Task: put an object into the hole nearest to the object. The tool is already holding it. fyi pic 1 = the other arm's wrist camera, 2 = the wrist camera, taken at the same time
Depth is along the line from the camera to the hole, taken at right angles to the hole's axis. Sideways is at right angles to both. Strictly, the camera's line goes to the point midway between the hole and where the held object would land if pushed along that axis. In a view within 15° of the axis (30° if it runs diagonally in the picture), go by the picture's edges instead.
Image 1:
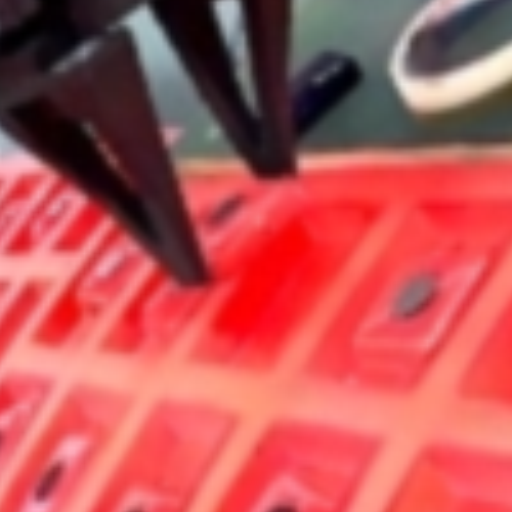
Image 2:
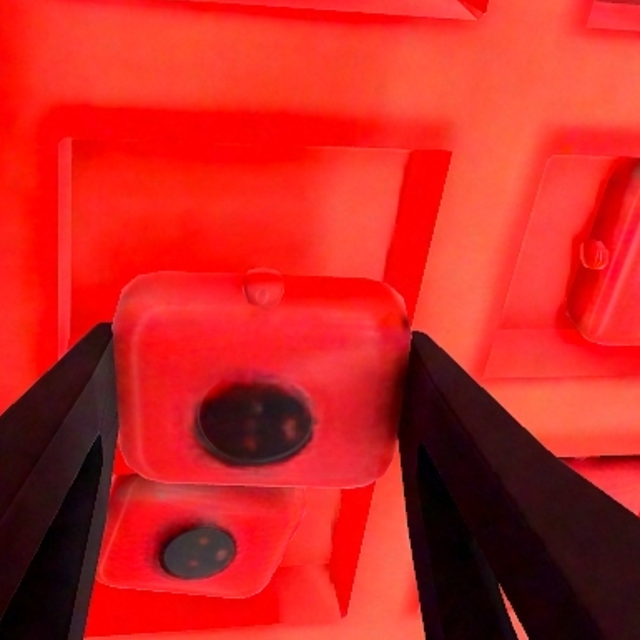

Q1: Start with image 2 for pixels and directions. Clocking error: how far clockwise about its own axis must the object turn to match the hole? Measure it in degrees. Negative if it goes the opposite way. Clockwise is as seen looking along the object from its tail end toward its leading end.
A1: 5
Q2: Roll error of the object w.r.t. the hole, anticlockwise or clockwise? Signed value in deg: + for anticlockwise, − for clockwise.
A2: 5
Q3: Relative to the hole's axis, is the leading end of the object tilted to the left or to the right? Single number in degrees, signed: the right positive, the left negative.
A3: 9
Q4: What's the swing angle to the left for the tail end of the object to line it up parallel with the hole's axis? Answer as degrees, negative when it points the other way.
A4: -9
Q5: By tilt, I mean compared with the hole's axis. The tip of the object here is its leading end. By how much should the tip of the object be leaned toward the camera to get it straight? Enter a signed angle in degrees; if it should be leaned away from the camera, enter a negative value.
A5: 2°
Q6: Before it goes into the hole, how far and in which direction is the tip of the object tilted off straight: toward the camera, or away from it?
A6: 2° away from the camera
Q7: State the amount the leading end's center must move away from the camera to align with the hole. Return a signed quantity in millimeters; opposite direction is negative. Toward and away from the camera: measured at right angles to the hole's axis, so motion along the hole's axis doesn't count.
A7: -5
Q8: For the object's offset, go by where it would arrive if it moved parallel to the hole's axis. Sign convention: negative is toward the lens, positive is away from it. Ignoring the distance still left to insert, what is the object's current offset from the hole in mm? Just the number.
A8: 5
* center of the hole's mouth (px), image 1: (277, 284)
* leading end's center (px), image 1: (240, 244)
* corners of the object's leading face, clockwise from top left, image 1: (252, 206), (313, 198), (228, 287), (170, 291)
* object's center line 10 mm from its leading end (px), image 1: (225, 213)
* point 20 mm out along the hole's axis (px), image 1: (240, 231)
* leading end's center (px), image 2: (259, 363)
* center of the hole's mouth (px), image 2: (248, 272)
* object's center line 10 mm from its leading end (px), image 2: (258, 416)
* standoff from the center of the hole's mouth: 15 mm
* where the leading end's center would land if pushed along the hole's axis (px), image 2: (246, 297)
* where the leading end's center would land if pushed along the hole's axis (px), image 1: (269, 284)
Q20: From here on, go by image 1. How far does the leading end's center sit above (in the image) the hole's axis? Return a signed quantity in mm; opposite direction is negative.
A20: -2
